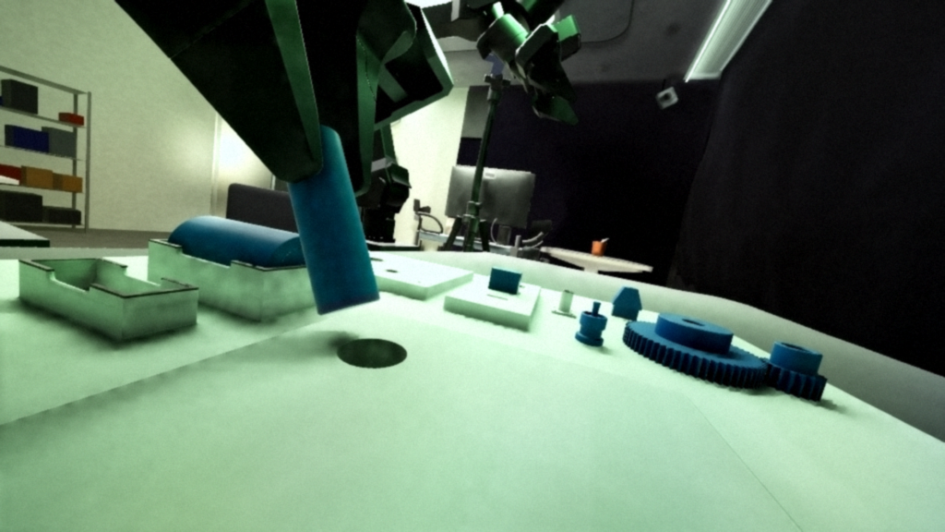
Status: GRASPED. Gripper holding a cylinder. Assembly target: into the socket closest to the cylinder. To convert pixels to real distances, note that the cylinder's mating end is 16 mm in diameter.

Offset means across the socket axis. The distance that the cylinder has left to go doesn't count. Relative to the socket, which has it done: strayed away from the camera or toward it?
away
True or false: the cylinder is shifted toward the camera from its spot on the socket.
False
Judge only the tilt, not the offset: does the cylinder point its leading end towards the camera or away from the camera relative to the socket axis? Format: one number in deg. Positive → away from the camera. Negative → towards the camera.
-18.7
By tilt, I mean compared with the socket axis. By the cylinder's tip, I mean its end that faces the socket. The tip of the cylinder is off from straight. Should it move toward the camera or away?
away
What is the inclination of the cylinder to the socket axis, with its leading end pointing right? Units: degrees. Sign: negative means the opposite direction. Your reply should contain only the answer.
20.1
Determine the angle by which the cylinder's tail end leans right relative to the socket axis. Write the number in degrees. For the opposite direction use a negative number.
-20.1
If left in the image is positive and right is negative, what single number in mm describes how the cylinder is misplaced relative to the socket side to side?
+7.0 mm
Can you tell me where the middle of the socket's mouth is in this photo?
[373, 351]
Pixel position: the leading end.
[350, 307]
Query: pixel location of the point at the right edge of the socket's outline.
[406, 352]
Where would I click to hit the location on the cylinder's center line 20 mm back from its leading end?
[333, 237]
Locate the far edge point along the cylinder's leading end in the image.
[355, 307]
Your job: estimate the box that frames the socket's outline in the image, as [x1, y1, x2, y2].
[337, 338, 406, 367]
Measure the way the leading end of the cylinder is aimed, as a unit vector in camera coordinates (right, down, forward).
[0.26, 0.96, -0.07]
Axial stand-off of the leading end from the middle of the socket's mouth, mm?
8.1 mm
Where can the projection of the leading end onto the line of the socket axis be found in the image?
[377, 320]
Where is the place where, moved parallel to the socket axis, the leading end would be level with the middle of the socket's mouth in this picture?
[347, 336]
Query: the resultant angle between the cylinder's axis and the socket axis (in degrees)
27.2
